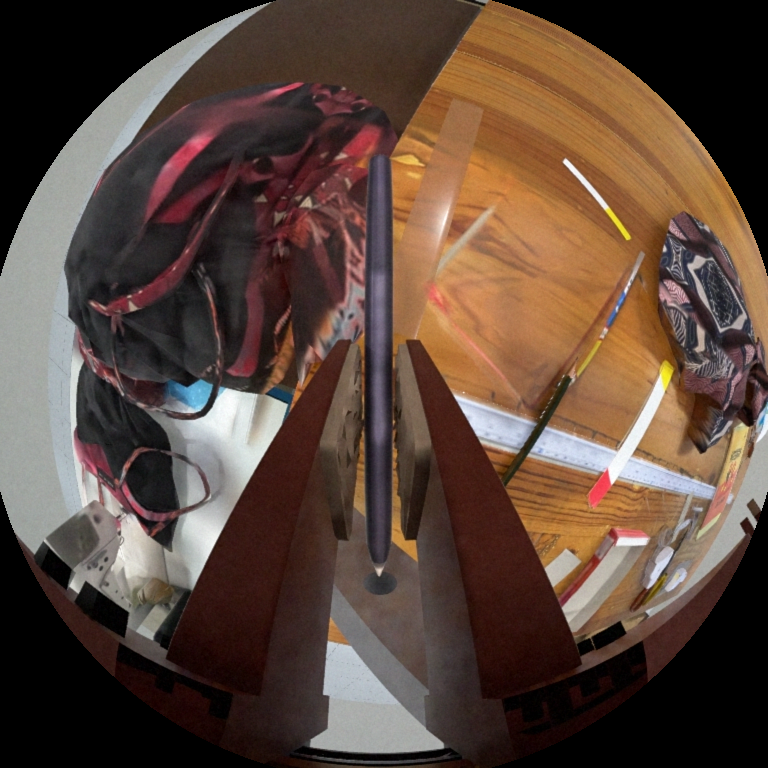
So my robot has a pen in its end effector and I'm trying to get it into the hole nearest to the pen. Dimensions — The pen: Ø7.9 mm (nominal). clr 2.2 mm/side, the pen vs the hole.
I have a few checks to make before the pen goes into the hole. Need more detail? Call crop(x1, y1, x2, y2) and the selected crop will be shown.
crop(330, 520, 450, 640)
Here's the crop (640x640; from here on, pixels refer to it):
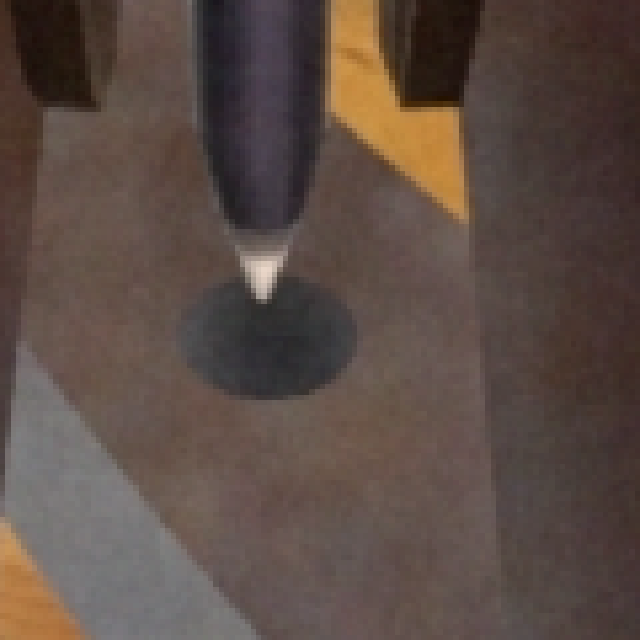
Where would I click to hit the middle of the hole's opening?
(268, 335)
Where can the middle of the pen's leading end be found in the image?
(262, 295)
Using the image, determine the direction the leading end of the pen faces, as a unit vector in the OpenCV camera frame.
[0.00, 0.99, 0.13]
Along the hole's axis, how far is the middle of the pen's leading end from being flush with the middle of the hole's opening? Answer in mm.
7.7 mm
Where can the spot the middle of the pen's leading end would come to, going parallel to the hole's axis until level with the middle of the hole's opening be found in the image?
(264, 364)
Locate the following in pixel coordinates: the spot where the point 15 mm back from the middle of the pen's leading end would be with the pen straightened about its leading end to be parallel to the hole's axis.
(257, 135)
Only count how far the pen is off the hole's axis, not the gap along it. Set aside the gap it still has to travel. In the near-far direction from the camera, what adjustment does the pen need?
Move it farther from the camera.
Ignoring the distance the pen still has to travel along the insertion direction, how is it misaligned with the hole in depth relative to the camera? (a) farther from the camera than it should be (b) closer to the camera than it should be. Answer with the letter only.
b
